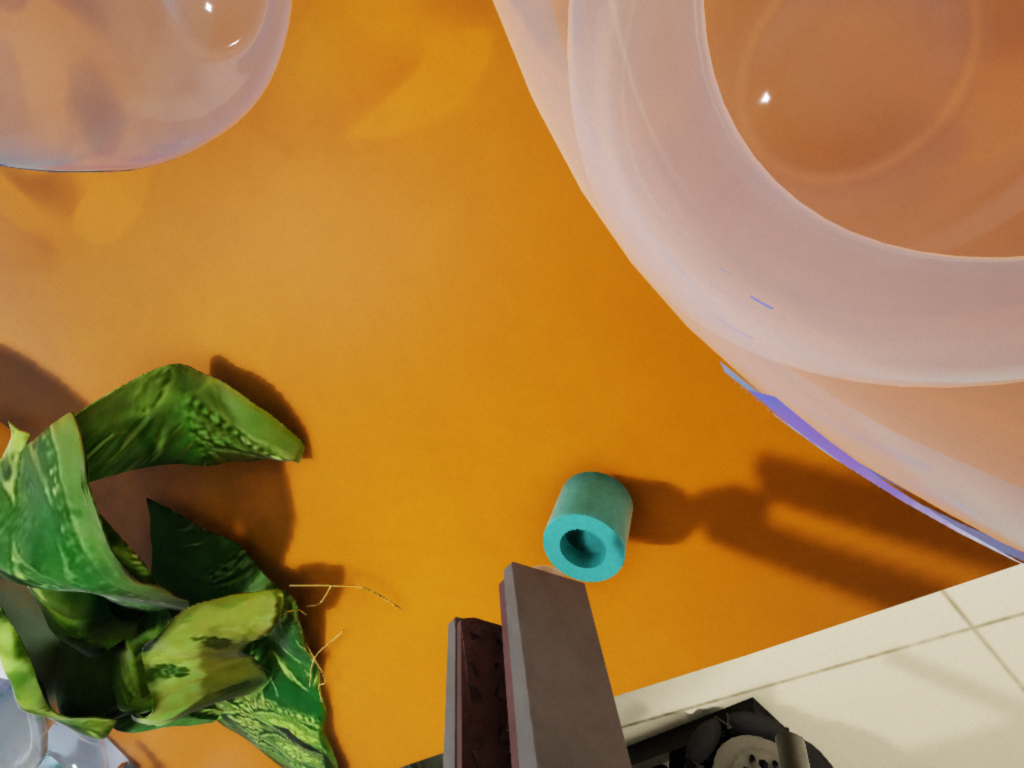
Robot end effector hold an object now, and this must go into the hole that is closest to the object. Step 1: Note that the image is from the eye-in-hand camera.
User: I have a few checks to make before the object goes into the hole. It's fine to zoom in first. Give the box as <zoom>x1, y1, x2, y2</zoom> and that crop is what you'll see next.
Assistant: <zoom>510, 450, 670, 610</zoom>
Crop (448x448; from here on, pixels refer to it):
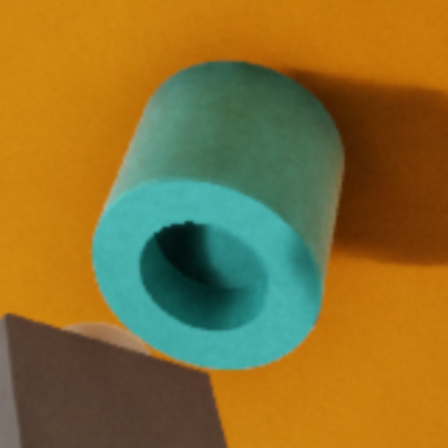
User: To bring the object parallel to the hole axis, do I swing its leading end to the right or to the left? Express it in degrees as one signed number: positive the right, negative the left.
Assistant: -1
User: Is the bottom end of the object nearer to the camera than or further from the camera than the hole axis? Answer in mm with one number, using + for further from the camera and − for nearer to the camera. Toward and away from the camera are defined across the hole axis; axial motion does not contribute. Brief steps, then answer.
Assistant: Leading end at [105, 365], hole at [203, 277]
Gap along the axis ≈ 21.5 mm
Pushed straight in, it lands at [155, 222]
Its miss has a component of 35.1 px nearer to the camera
Scale that way ≈ 7.37 px/mm
Offset = 35.1 / 7.37 = 4.8 mm
Answer: -4.8
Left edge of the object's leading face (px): [45, 341]
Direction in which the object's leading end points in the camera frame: [0.32, -0.35, 0.88]
